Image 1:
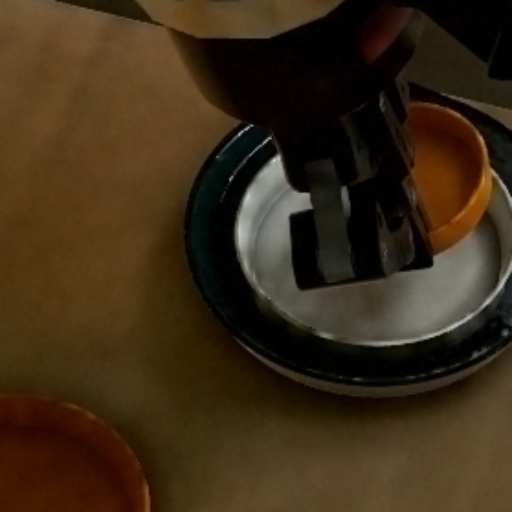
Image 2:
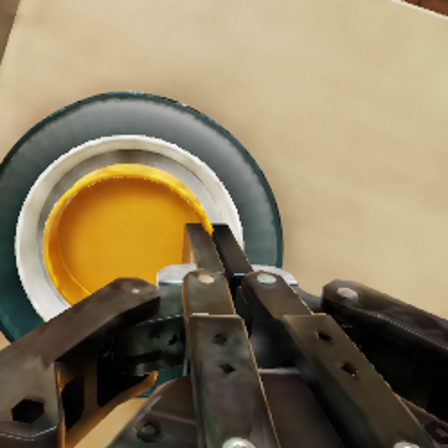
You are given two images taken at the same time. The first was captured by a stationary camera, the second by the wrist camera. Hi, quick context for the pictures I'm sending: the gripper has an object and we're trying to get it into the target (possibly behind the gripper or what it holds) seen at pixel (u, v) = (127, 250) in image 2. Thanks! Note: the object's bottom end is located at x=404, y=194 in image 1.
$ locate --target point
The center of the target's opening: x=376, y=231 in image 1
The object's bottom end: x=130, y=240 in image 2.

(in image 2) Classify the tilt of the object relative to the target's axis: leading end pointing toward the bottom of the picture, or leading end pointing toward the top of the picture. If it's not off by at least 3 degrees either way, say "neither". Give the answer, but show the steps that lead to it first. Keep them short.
Leading end at x=130, y=240
10 mm back along its center line: x=128, y=252
If it were straight, that would be at x=129, y=246
The difference has a component of 6.1 px toward the bottom of the picture
At about 2.84 px/mm, that's 6.1 / 2.84 = 2.1 mm
Its rear end leans asin(2.1 / 10) = 12° that way, so its leading end points toward the top of the picture
=> Up
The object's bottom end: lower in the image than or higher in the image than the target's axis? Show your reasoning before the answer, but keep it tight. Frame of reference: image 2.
Leading end at x=130, y=240, target at x=127, y=250
Gap along the axis ≈ 23.0 mm
Pushed straight in, it lands at x=133, y=229
Its miss has a component of 21.2 px toward the top of the picture
Scale that way ≈ 2.37 px/mm
Offset = 21.2 / 2.37 = 8.9 mm
=> Higher
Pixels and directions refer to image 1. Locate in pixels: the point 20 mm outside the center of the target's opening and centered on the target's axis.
x=377, y=195
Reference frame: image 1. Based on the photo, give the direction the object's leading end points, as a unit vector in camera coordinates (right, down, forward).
[0.23, 0.61, 0.76]
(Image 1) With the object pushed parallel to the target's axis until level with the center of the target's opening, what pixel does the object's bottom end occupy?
x=404, y=236
